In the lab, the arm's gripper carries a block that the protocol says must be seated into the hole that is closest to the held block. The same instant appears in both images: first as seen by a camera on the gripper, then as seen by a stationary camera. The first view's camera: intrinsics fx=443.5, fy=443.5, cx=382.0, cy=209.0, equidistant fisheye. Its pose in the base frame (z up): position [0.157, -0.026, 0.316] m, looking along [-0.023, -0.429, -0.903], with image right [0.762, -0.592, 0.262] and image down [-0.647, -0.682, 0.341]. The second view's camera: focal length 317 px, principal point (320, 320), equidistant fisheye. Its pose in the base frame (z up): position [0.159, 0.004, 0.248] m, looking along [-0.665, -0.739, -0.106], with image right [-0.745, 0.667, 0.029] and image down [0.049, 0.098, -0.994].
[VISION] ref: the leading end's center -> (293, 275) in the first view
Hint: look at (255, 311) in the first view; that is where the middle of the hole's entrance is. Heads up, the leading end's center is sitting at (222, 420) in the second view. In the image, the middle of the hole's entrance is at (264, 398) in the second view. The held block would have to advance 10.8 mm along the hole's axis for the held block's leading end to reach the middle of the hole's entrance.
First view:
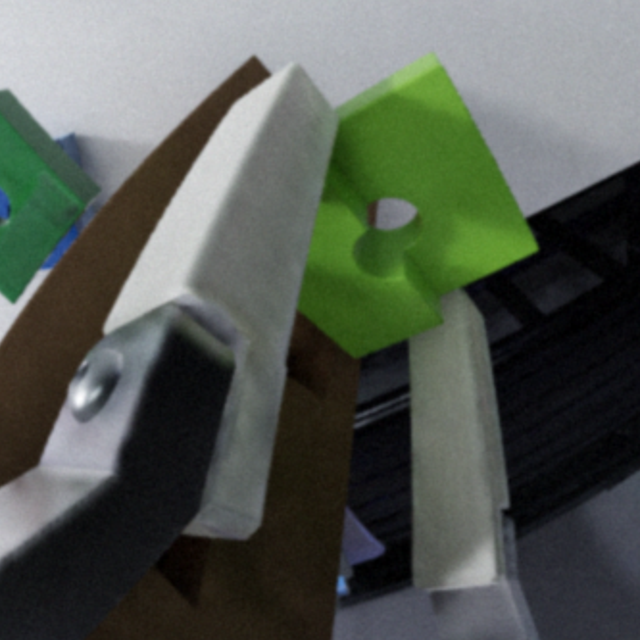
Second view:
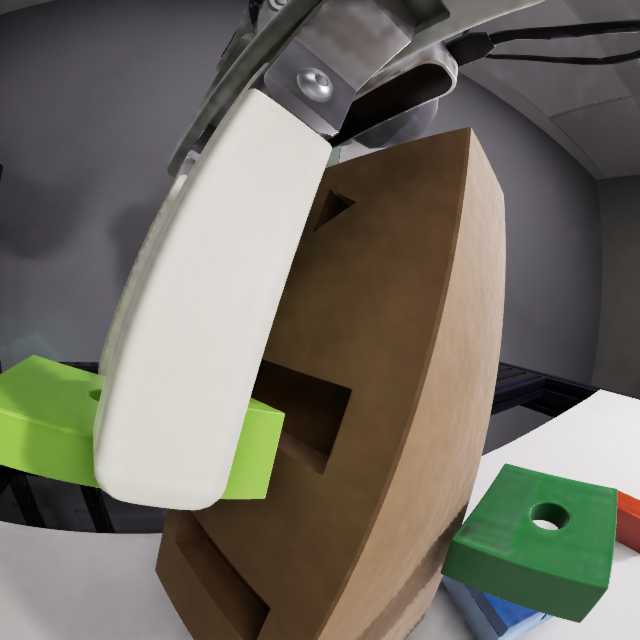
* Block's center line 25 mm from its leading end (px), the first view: (371, 236)
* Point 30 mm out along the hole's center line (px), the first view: (340, 267)
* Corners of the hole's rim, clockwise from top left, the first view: (185, 210), (334, 341), (324, 400), (149, 266)
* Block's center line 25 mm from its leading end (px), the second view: (137, 403)
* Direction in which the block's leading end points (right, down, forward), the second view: [0.74, 0.29, 0.60]
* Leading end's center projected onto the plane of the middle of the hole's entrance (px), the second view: (252, 425)
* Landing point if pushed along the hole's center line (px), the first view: (267, 289)

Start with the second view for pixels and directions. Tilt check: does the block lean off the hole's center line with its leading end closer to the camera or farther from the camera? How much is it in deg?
5° closer

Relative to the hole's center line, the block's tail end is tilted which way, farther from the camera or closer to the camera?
Farther

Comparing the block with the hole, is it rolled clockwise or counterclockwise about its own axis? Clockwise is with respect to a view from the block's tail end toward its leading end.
Counterclockwise

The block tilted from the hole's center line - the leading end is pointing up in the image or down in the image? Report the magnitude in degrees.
3° up

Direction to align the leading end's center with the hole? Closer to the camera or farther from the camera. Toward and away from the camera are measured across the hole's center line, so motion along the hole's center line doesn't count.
Closer

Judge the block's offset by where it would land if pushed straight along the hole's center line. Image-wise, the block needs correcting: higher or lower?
Higher

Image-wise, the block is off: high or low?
Low

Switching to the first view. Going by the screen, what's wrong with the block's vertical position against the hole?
It's high

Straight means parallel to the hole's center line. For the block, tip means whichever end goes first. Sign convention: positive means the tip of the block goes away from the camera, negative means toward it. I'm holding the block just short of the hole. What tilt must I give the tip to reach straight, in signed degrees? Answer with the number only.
6

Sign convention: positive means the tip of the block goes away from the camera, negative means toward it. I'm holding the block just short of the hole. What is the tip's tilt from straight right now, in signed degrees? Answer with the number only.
-6
